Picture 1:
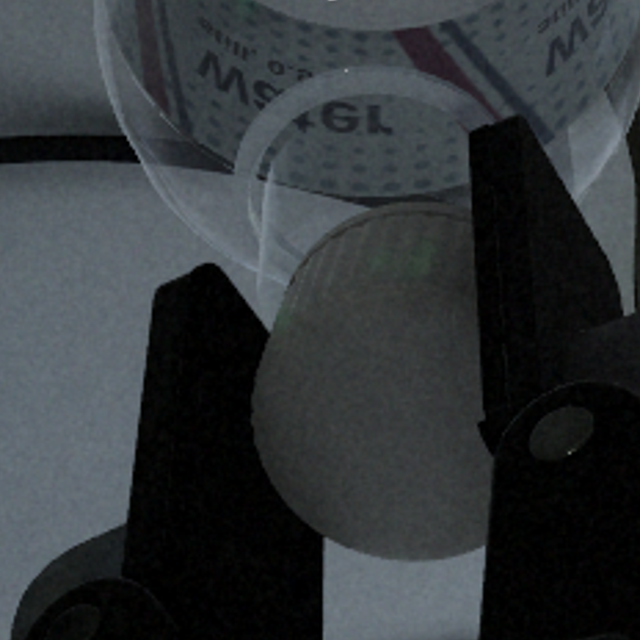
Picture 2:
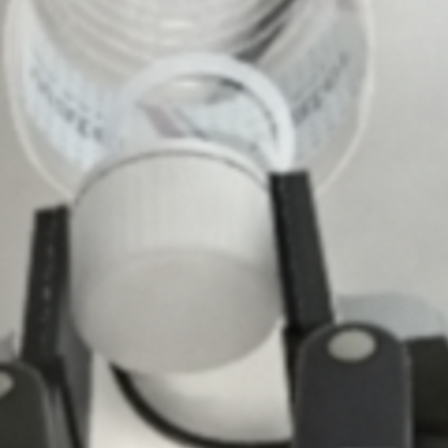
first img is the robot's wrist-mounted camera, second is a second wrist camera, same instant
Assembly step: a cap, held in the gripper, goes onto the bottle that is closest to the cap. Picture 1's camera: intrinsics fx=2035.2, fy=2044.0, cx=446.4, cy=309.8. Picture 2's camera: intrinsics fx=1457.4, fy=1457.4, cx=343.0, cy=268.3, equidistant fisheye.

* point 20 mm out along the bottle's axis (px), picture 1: x=374, y=446
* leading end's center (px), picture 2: x=172, y=210
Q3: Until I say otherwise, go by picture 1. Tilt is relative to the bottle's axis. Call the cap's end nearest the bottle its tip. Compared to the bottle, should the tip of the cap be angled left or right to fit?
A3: Left.
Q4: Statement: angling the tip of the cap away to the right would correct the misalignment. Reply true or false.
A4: false
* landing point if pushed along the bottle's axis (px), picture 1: x=424, y=298
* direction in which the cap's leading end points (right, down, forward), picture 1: [0.09, -0.41, 0.91]
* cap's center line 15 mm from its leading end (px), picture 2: x=177, y=297
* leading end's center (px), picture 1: x=425, y=340
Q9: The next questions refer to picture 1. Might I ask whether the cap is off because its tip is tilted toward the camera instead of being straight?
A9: No
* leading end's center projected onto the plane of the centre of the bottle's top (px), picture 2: x=171, y=189
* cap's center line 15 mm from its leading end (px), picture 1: x=408, y=414
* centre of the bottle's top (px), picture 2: x=204, y=200
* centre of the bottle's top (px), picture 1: x=373, y=298
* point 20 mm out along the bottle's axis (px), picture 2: x=210, y=277
